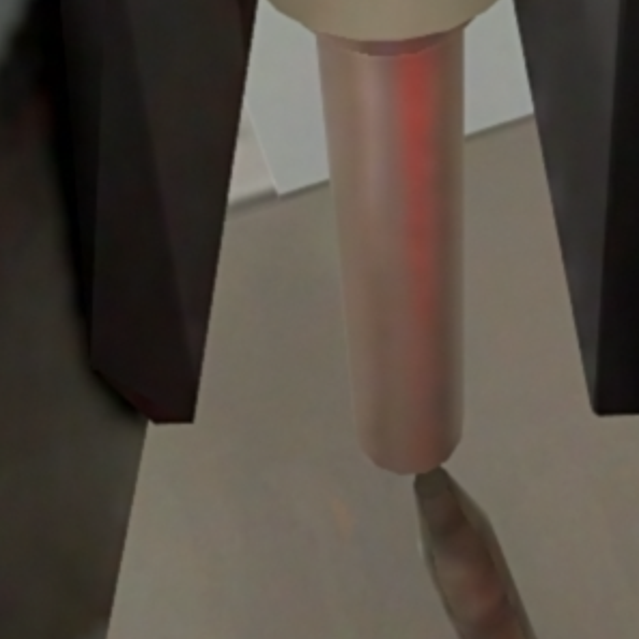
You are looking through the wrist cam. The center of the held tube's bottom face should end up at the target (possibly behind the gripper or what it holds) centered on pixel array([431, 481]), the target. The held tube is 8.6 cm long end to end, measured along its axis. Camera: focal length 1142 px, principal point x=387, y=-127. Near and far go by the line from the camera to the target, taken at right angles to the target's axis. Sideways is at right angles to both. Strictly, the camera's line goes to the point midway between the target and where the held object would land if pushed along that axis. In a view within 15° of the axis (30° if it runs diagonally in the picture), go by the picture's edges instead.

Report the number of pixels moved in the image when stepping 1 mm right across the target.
9.3
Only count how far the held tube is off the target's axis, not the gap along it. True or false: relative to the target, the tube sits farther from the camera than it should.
True
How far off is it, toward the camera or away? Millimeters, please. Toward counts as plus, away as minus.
-4.0 mm
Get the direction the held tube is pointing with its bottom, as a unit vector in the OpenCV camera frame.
[0.04, 0.83, 0.56]
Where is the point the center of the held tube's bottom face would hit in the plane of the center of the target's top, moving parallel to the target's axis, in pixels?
x=420, y=449
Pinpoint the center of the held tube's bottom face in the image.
x=408, y=420
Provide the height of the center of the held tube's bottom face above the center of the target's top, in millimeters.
5.6 mm
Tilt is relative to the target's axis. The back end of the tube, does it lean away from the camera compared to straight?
No
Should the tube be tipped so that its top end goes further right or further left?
left
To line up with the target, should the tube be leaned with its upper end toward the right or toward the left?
Its upper end should be leaned toward the left.
